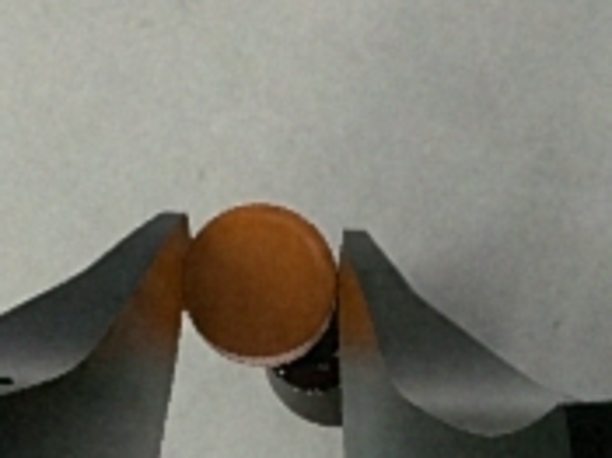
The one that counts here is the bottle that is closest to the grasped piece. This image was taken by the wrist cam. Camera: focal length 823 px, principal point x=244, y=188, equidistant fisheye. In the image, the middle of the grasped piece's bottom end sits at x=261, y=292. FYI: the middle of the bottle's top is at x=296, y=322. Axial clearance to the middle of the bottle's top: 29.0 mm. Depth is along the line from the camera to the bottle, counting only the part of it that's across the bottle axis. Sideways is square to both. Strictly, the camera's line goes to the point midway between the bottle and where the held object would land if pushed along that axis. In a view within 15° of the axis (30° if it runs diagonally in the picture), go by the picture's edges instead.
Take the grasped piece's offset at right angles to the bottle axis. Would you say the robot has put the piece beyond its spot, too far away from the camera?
No
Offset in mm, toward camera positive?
2.0 mm
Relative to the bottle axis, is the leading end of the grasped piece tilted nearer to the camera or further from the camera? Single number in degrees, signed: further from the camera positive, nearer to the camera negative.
19
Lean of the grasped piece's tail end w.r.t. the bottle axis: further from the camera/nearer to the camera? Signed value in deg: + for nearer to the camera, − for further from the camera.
19
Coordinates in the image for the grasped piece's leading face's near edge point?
x=325, y=329
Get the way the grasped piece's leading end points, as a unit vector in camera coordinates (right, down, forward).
[0.05, 0.27, 0.96]
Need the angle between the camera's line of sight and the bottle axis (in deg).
22
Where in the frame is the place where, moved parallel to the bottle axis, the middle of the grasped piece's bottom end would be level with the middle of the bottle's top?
x=308, y=317
